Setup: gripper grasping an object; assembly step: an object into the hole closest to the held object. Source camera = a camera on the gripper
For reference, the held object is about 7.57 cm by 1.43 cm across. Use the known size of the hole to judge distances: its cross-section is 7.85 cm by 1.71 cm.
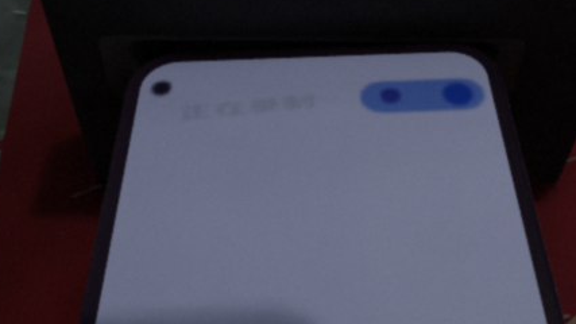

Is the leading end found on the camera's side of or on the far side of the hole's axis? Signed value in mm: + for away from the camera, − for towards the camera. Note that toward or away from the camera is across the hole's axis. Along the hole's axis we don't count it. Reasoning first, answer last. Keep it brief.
Leading end at (315, 67), hole at (315, 70)
Gap along the axis ≈ 1.4 mm
Pushed straight in, it lands at (315, 62)
Its miss has a component of 7.3 px towards the camera
Scale that way ≈ 3.27 px/mm
Offset = 7.3 / 3.27 = 2.2 mm
Answer: -2.2
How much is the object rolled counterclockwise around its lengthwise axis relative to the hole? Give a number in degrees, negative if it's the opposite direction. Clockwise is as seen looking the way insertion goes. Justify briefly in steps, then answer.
Across its leading end, its midline runs from (161, 72) to (467, 61)
Matched to the hole, that would run from (159, 66) to (466, 68)
So it's rolled about 4° counterclockwise
Answer: 4
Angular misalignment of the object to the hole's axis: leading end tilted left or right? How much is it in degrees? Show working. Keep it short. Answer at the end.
Leading end at (315, 67)
50 mm back along its center line: (320, 276)
If it were straight, that would be at (321, 275)
The difference has a component of 1.0 px left
At about 5.89 px/mm, that's 1.0 / 5.89 = 0.2 mm
Its back end leans asin(0.2 / 50) = 0° that way
Answer: 0°
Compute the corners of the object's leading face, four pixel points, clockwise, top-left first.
(155, 50), (471, 39), (464, 82), (166, 93)
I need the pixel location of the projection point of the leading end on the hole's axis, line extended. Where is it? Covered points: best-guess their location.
(315, 74)
